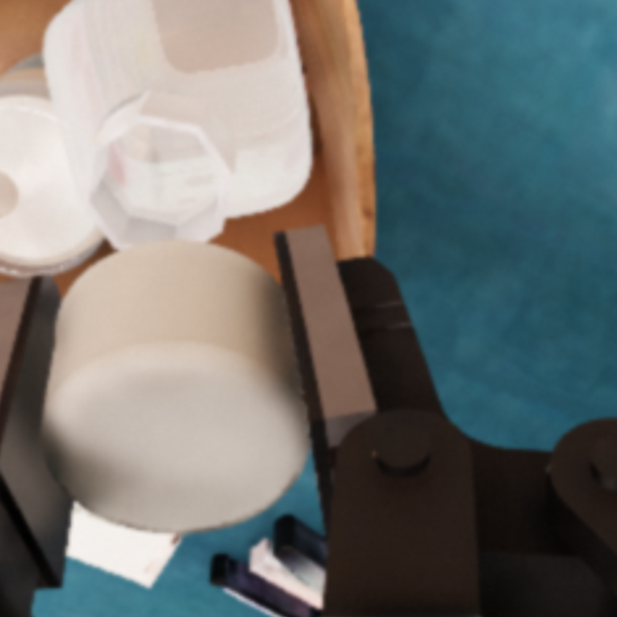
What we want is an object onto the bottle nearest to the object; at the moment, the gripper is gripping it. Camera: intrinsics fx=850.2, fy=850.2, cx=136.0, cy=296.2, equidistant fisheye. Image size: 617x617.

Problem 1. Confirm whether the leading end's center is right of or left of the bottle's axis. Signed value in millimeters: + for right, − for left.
8.6
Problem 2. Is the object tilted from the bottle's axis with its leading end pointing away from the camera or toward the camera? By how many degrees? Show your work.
Leading end at (176, 340)
20 mm back along its center line: (175, 451)
If it were straight, that would be at (159, 428)
The difference has a component of 20.3 px away from the camera
At about 6.96 px/mm, that's 20.3 / 6.96 = 2.9 mm
Its back end leans asin(2.9 / 20) = 8° that way, so its leading end points toward the camera
Answer: Toward, 8°
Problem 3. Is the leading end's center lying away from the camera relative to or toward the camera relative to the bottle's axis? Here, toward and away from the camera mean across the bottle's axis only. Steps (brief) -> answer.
Leading end at (176, 340), bottle at (155, 190)
Gap along the axis ≈ 35.2 mm
Pushed straight on, it lands at (196, 236)
Its miss has a component of 34.5 px away from the camera
Scale that way ≈ 5.49 px/mm
Offset = 34.5 / 5.49 = 6.3 mm
Answer: Away
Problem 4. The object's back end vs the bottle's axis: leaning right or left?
Right
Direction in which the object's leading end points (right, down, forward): [0.04, -0.60, 0.80]
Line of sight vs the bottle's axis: 21°
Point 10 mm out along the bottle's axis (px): (148, 212)
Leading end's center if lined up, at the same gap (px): (123, 283)
